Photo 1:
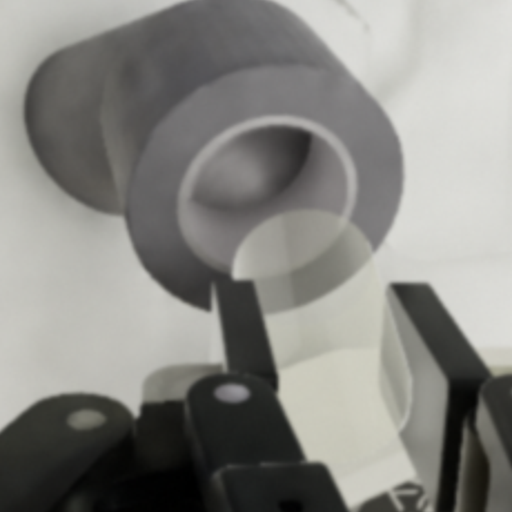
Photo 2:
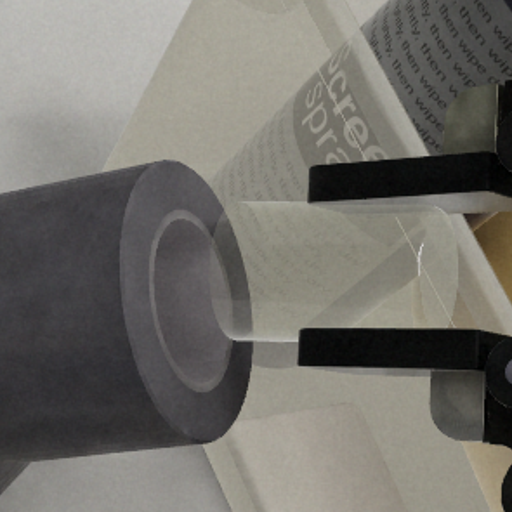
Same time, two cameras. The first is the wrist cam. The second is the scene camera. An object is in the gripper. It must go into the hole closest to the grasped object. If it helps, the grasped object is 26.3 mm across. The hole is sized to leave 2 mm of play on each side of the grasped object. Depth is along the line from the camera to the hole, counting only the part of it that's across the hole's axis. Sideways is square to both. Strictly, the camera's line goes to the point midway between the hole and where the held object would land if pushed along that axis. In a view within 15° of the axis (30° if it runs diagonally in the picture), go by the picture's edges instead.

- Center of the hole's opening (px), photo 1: [268, 200]
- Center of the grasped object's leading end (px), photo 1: [302, 269]
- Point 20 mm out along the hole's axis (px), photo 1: [298, 257]
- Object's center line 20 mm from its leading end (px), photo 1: [318, 335]
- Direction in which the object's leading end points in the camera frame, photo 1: [0.00, -0.50, 0.86]
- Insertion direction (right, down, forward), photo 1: [-0.16, -0.48, 0.87]
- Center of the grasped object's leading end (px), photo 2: [238, 270]
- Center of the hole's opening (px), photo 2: [192, 300]
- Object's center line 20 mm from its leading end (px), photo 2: [338, 271]
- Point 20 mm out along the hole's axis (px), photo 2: [294, 285]
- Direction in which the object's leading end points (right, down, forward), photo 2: [-0.86, -0.03, 0.51]
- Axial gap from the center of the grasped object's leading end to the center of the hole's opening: 3.4 mm
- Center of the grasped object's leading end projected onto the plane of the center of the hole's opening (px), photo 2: [222, 273]
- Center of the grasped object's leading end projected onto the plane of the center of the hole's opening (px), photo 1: [297, 260]

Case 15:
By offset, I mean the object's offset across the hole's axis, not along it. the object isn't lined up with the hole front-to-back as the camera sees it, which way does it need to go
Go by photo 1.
forward, toward the camera

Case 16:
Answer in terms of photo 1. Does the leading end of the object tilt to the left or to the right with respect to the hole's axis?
Right

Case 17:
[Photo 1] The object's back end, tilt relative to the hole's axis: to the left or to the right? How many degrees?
9° left
